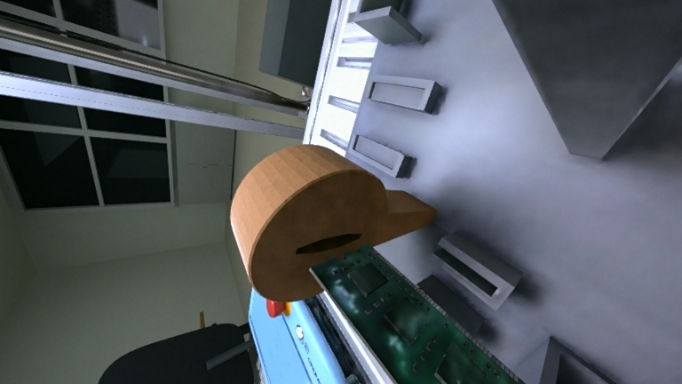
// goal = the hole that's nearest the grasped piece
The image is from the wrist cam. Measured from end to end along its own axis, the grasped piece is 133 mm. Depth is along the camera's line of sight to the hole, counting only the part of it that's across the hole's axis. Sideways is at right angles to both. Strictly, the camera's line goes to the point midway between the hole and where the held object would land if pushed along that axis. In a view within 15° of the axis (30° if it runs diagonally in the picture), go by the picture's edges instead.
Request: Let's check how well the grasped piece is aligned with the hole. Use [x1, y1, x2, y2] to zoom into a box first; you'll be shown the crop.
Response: [270, 154, 500, 384]
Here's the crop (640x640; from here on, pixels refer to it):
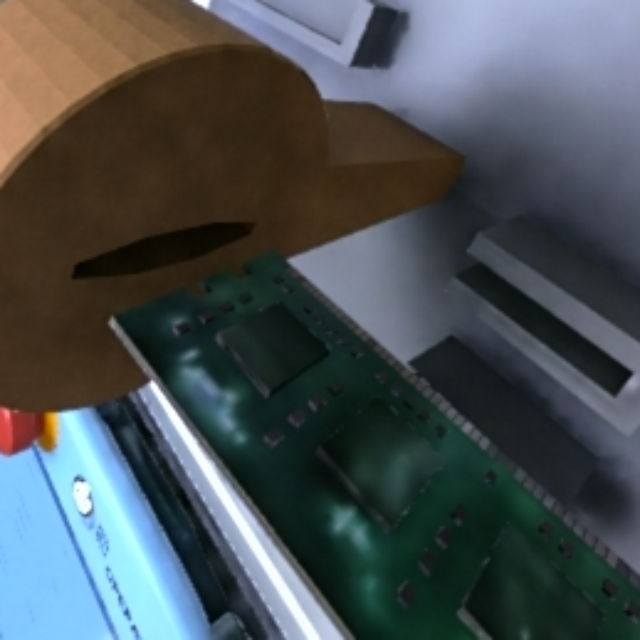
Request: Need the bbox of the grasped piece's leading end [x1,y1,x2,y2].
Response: [109, 249, 274, 323]
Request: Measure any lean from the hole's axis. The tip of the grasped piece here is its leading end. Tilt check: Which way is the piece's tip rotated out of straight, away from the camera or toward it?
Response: The tip is rotated 4.4° toward the camera.
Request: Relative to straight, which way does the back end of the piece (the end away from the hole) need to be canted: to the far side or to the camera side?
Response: Camera side
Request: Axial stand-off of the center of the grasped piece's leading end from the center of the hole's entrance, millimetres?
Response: 9.1 mm
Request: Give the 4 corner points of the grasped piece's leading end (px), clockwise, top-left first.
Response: (111, 316), (274, 249), (271, 255), (109, 323)
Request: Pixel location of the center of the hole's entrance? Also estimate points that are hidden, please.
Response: (175, 247)
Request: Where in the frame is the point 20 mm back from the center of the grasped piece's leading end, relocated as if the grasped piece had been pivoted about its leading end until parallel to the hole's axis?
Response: (312, 410)
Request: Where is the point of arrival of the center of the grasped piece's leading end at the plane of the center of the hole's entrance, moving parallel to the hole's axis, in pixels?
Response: (166, 237)
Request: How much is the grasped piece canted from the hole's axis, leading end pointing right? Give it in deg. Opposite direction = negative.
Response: -3.1
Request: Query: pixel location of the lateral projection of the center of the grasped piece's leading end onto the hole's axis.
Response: (211, 290)
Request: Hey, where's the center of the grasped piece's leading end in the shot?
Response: (203, 281)
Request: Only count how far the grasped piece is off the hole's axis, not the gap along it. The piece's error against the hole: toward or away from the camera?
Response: Toward
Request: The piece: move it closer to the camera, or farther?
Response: Farther
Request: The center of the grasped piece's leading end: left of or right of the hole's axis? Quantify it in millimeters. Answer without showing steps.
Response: 0.0 mm
